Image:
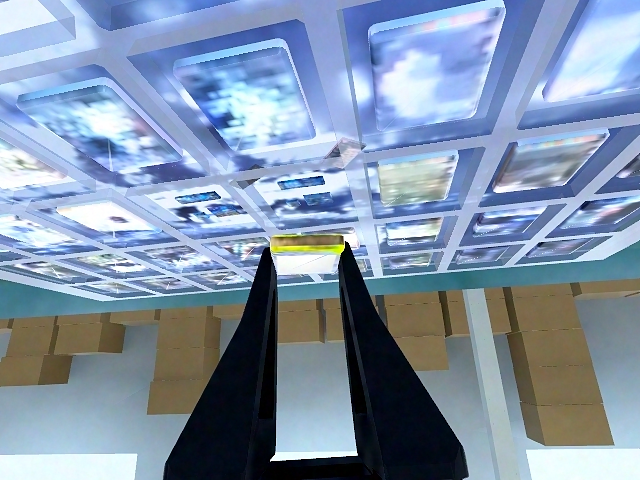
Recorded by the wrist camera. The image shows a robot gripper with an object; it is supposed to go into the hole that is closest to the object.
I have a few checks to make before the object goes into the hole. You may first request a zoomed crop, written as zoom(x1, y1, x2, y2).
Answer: zoom(170, 80, 410, 320)
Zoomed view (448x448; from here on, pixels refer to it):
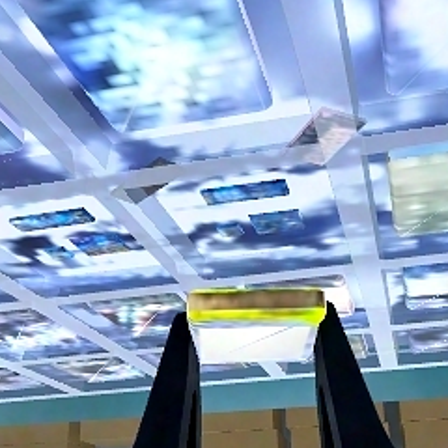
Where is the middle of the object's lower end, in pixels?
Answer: (254, 317)
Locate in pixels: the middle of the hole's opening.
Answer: (252, 231)
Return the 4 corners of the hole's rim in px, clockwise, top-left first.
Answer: (122, 189), (324, 160), (353, 263), (203, 280)
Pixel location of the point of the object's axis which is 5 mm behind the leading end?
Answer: (255, 339)
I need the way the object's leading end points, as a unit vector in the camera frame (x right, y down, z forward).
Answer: [-0.05, -0.93, 0.37]
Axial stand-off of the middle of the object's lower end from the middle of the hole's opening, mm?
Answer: 16 mm
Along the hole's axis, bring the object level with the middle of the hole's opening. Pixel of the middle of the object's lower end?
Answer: (252, 248)
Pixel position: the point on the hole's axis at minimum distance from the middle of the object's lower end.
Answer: (254, 303)
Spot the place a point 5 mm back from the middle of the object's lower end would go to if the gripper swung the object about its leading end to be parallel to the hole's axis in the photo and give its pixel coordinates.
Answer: (255, 339)
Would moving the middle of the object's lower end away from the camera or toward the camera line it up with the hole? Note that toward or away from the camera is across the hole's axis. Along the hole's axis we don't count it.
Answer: toward
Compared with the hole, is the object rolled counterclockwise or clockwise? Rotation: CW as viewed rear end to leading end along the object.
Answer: clockwise
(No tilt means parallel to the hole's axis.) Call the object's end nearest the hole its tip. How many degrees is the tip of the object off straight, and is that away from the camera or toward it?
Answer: 2°, away from the camera
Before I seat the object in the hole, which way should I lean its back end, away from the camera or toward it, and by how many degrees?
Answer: Away from the camera, by 2 degrees.
